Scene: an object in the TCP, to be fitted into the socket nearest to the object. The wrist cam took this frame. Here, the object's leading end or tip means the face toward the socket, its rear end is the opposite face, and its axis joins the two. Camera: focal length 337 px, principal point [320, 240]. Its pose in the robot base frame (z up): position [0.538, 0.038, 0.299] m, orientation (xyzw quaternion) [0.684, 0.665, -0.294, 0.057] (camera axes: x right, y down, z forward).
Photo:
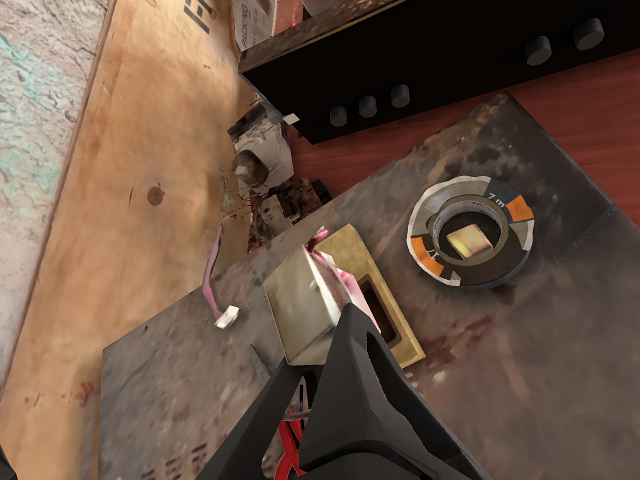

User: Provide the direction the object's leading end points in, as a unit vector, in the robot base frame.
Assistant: [-0.05, 0.13, -0.99]
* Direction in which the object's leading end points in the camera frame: [0.59, 0.24, 0.77]
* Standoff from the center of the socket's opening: 18.7 mm
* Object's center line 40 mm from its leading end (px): [305, 307]
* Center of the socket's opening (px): [366, 318]
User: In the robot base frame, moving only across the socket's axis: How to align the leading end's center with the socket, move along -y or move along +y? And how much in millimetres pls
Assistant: +y, 0.4 mm
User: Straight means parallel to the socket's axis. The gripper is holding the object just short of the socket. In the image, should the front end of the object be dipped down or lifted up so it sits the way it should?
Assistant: down
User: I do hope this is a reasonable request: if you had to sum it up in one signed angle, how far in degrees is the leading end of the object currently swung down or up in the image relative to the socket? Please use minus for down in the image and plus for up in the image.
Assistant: +5°
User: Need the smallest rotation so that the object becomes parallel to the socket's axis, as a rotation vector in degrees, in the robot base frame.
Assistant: [-8, -3, 0]
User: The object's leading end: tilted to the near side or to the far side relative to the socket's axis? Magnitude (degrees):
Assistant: Near side, 6 degrees
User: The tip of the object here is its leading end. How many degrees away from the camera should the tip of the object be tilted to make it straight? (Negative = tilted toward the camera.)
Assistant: 6°
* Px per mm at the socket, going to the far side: 1.6
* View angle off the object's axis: 31 degrees
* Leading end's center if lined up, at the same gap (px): [353, 314]
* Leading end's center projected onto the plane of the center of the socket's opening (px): [365, 318]
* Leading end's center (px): [352, 314]
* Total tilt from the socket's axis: 8 degrees
